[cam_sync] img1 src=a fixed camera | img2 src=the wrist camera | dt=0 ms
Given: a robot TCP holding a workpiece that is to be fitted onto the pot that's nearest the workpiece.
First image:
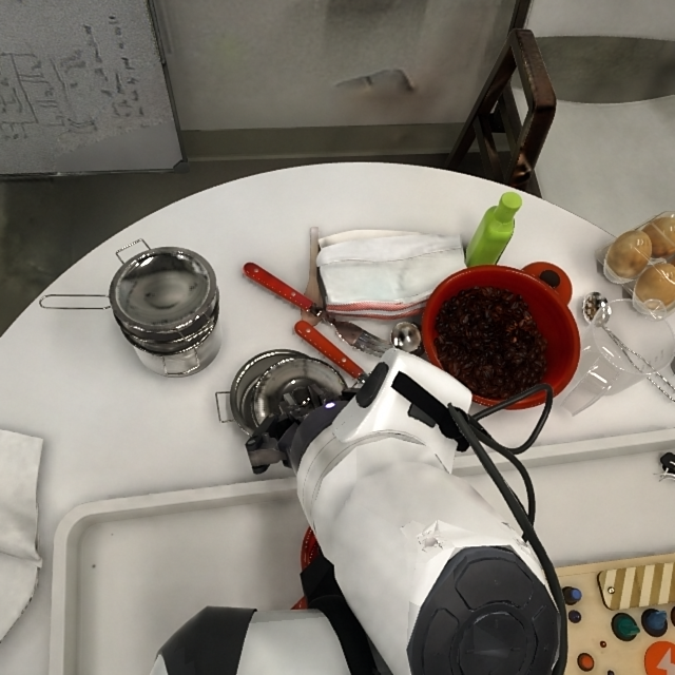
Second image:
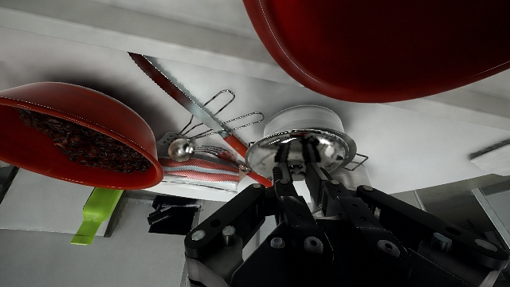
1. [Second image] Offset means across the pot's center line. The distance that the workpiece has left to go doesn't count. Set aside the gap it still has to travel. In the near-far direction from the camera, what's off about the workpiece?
It's too near the camera.
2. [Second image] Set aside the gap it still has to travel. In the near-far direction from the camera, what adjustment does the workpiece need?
Move it farther from the camera.
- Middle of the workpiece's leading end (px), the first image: [301, 402]
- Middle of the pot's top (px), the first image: [281, 395]
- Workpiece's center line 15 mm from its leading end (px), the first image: [301, 396]
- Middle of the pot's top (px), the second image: [304, 159]
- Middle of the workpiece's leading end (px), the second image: [294, 158]
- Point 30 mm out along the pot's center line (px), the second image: [308, 186]
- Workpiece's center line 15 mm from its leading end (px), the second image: [295, 173]
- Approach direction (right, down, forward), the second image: [0.04, -0.82, 0.57]
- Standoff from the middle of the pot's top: 9.2 mm
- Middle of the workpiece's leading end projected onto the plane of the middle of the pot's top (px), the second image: [293, 150]
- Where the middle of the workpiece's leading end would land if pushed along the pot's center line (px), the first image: [301, 405]
